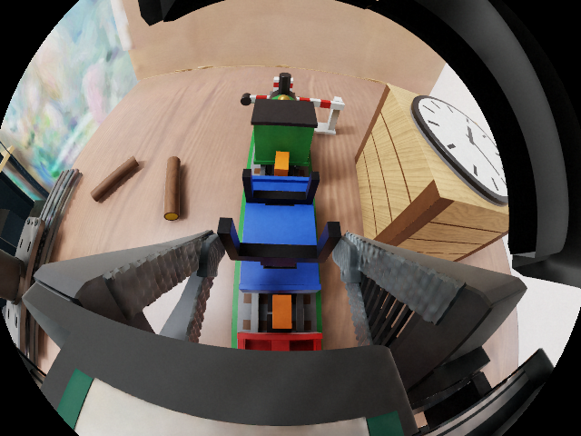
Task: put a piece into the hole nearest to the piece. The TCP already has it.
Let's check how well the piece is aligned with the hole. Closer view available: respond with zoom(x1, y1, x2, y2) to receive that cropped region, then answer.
zoom(210, 210, 310, 310)
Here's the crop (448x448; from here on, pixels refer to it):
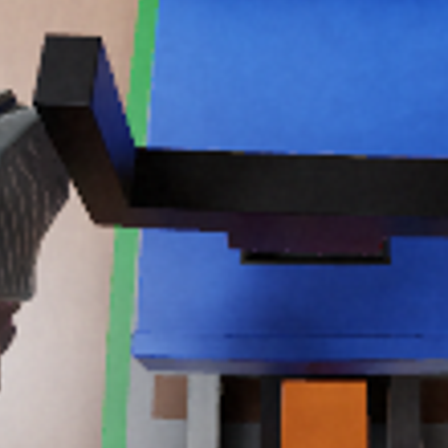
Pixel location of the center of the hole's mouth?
x=315, y=229
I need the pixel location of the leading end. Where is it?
x=304, y=230
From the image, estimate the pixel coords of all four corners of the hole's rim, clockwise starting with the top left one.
x=247, y=199, x=381, y=200, x=383, y=258, x=246, y=257
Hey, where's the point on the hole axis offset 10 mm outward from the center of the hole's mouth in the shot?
x=317, y=210
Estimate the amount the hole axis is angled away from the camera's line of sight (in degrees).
16°
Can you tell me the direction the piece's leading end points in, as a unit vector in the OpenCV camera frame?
[-0.08, 0.52, 0.85]
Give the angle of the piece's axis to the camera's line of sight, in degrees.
20°
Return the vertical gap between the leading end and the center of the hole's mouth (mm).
22 mm
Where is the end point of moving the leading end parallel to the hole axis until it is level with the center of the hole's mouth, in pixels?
x=300, y=268
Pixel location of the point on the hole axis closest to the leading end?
x=321, y=184
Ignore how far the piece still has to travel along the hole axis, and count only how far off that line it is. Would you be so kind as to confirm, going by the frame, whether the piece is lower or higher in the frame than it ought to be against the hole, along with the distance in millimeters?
Lower, 7 mm
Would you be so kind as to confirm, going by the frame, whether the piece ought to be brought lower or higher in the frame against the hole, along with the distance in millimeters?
Higher, 7 mm
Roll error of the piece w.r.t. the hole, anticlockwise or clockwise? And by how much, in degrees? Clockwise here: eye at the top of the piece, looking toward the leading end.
Clockwise, 1°
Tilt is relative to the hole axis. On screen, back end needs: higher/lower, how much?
Lower, 4°
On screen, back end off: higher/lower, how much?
Higher, 4°
